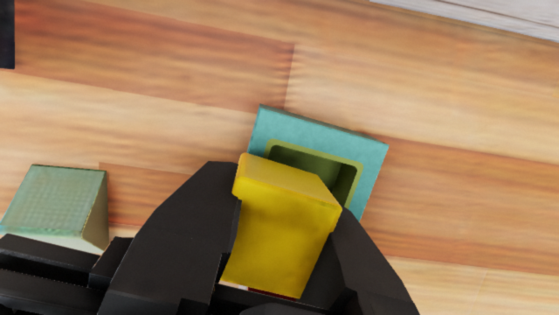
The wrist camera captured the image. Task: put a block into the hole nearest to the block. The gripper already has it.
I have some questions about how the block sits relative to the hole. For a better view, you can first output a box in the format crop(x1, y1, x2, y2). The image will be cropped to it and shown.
crop(130, 55, 390, 315)
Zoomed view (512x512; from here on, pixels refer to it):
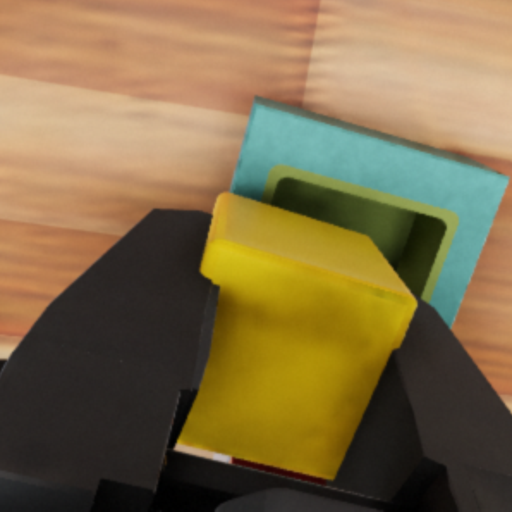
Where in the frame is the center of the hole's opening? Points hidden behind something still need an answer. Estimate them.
(338, 281)
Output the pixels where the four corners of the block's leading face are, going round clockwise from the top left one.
(220, 188), (372, 236), (319, 376), (172, 337)
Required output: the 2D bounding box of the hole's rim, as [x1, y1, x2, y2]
[231, 174, 449, 376]
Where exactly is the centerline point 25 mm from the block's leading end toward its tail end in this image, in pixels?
(281, 355)
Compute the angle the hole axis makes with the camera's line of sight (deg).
24.6°
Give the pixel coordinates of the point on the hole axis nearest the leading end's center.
(341, 287)
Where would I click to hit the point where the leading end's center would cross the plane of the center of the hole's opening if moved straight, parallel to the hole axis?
(271, 280)
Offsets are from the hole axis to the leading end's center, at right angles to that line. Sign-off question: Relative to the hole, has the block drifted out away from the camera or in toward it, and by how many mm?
In toward the camera, 3.1 mm
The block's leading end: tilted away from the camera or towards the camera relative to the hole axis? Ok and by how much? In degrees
Away, 1.2°
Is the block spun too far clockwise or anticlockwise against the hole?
clockwise
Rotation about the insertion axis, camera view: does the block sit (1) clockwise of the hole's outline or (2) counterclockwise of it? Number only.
1
